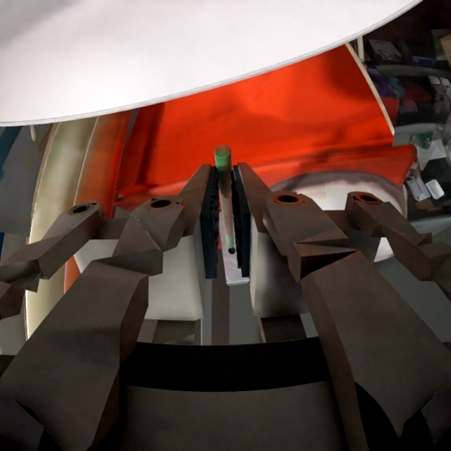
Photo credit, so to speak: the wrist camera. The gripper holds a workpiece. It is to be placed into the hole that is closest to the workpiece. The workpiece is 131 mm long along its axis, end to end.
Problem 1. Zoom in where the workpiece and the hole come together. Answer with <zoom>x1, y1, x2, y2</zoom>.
<zoom>170, 200, 270, 300</zoom>
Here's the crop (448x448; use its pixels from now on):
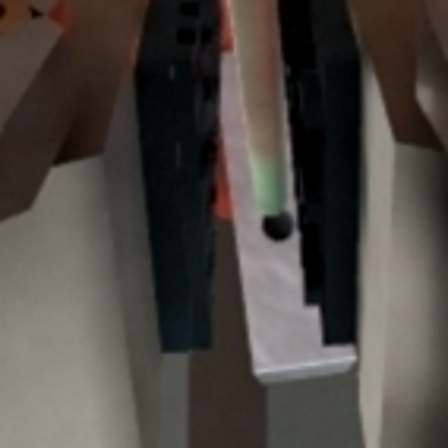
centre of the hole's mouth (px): (278, 225)
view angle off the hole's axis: 11 degrees
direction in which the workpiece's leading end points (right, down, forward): [0.04, 0.35, 0.93]

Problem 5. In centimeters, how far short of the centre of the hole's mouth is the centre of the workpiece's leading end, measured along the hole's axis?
Unclear from nearly end-on: about 2.1 to 4.5 cm. A side view would settle it.
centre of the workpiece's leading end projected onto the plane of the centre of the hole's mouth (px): (273, 223)

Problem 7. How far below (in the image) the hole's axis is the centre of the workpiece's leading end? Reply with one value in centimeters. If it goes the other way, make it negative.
0.0

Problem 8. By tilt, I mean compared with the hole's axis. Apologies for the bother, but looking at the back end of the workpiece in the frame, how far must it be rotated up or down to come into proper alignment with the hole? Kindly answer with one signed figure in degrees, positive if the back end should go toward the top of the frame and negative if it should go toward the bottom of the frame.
-4°

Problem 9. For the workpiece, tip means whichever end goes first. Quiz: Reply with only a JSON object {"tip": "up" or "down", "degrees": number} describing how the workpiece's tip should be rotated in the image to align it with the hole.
{"tip": "up", "degrees": 4}
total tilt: 4 degrees
